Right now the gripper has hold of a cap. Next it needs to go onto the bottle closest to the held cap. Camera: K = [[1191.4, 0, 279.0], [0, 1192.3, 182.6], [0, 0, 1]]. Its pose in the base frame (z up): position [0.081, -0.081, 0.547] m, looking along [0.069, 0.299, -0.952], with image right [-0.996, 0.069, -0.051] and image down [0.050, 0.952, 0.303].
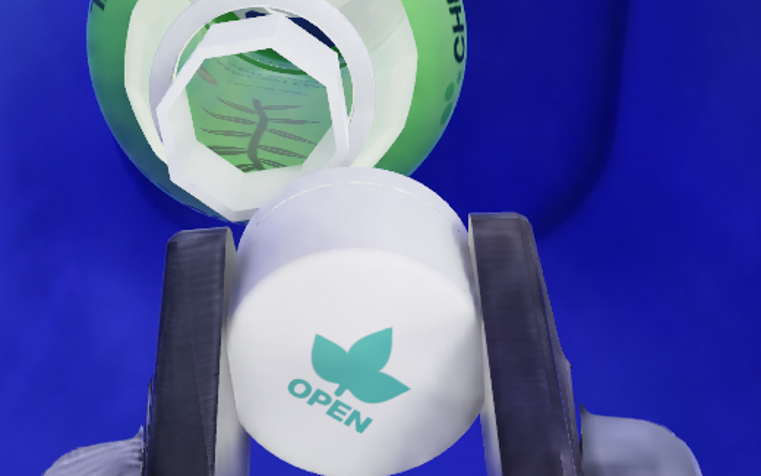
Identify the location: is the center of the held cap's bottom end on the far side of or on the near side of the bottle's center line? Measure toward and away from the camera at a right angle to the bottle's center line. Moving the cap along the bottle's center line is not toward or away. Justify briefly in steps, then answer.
Leading end at (354, 276), bottle at (251, 131)
Gap along the axis ≈ 8.7 mm
Pushed straight on, it lands at (353, 250)
Its miss has a component of 108.9 px to the far side
Scale that way ≈ 7.41 px/mm
Offset = 108.9 / 7.41 = 14.7 mm
Answer: Far side
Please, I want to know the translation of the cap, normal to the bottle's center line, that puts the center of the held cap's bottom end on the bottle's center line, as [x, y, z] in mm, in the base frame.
[12.1, -16.8, 0.0]
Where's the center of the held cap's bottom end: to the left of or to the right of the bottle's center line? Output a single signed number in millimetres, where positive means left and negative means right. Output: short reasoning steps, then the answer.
Leading end at (354, 276), bottle at (251, 131)
Gap along the axis ≈ 8.7 mm
Pushed straight on, it lands at (353, 250)
Its miss has a component of 113.4 px right
Scale that way ≈ 7.79 px/mm
Offset = 113.4 / 7.79 = 14.6 mm
Answer: -14.6
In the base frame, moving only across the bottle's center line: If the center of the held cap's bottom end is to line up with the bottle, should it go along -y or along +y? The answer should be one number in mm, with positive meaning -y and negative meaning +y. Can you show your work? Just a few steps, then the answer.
Move right ≈ -14.6 mm, along [-0.99, 0.16, 0.00]
Move to the far side ≈ -14.7 mm, along [0.16, 0.99, 0.00]
y: -14.6 × 0.16 + -14.7 × 0.99 = -16.9 mm
Answer: 16.9
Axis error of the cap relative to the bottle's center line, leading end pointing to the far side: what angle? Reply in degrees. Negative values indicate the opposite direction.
-8
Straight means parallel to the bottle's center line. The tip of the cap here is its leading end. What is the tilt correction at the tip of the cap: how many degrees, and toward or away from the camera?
8° away from the camera
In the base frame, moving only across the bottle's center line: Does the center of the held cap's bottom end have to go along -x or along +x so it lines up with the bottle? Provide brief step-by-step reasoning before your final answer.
Move right ≈ -14.6 mm, along [-0.99, 0.16, 0.00]
Move to the far side ≈ -14.7 mm, along [0.16, 0.99, 0.00]
x: -14.6 × -0.99 + -14.7 × 0.16 = 12.1 mm
Answer: +x
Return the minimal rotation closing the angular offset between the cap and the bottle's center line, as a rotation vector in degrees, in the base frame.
[8, -1, 0]
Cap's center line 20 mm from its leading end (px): (354, 367)
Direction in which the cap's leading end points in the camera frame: [0.06, -0.43, 0.90]
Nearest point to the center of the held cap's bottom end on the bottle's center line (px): (246, 150)
